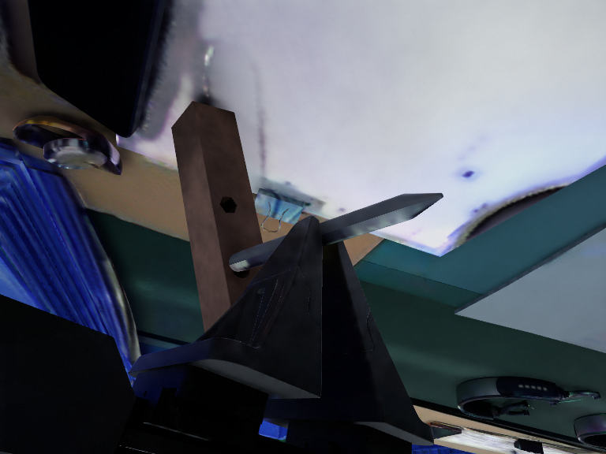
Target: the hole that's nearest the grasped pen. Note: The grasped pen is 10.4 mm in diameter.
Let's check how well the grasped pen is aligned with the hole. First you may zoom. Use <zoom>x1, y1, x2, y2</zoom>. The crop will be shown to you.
<zoom>190, 200, 290, 300</zoom>
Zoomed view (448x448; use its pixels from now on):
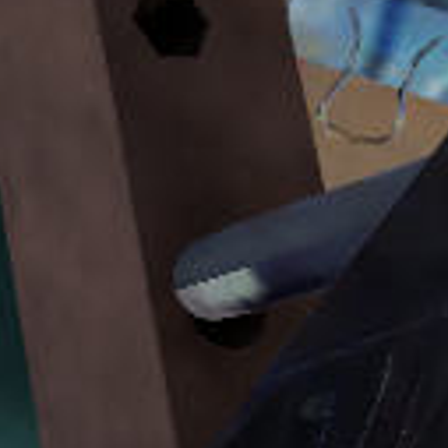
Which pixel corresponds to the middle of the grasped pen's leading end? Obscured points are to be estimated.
(204, 281)
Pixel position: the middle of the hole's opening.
(227, 302)
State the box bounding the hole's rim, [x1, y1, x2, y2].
[185, 256, 267, 349]
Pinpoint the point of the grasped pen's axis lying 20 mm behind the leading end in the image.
(294, 251)
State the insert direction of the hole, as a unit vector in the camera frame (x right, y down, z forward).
[-0.65, 0.36, 0.67]
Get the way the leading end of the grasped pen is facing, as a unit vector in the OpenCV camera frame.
[-0.63, 0.24, 0.74]
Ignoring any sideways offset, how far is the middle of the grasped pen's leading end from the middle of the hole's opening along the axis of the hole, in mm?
0.7 mm
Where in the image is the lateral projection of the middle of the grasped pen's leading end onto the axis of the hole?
(230, 301)
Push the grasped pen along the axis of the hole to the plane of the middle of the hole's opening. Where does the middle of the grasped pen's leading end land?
(201, 283)
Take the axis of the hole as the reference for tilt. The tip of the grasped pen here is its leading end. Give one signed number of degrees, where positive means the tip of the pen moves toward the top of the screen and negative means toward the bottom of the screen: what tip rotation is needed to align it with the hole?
-6
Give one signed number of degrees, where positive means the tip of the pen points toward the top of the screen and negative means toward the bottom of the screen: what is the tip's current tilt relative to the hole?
6
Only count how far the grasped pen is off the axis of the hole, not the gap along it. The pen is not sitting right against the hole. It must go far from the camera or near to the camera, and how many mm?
Far from the camera, by 2.0 mm.
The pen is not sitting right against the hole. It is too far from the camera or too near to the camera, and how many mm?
Too near to the camera, by 2.0 mm.
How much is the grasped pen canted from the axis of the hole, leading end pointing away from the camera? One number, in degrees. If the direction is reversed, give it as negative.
6
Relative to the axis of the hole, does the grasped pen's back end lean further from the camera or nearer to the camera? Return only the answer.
nearer
